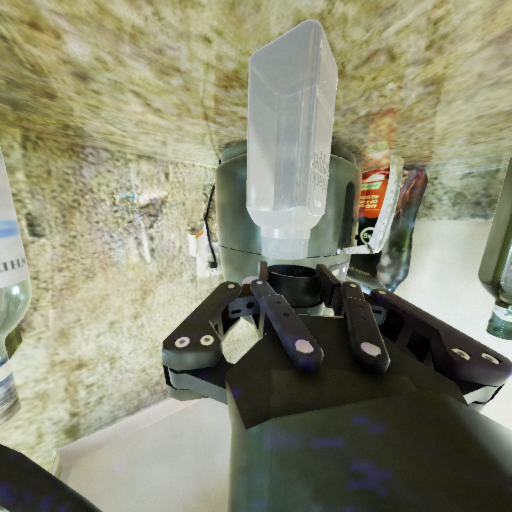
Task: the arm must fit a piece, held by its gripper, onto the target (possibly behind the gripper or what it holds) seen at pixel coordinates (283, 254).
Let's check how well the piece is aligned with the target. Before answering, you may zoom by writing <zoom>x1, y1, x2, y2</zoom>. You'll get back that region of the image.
<zoom>250, 230, 370, 350</zoom>
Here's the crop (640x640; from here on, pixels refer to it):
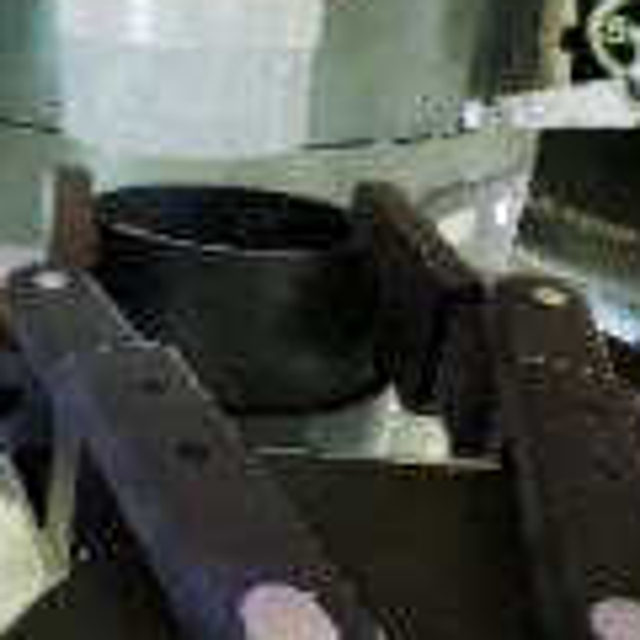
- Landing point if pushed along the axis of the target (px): (235, 150)
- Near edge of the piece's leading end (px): (233, 248)
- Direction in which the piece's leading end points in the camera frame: [0.04, -0.99, -0.15]
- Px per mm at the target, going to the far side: 1.1
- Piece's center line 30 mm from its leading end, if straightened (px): (218, 385)
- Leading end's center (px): (231, 211)
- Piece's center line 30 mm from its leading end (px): (218, 389)
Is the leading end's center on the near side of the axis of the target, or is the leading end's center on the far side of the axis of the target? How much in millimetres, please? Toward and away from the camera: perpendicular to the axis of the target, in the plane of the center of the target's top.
Can't tell exactly from this view: probably between 16.0 mm to the near side and 5.0 mm to the far side. A closer look or another angle would help.
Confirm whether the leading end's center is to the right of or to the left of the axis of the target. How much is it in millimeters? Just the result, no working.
Right, 9.1 mm
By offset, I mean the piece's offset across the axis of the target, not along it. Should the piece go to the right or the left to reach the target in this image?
The left
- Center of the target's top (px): (180, 132)
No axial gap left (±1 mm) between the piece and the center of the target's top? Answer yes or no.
No
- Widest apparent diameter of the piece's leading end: 299 px
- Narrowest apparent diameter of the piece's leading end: 63 px
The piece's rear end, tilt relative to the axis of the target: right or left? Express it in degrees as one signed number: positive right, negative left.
0
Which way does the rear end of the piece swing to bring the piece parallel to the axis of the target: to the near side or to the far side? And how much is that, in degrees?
Far side, 3°
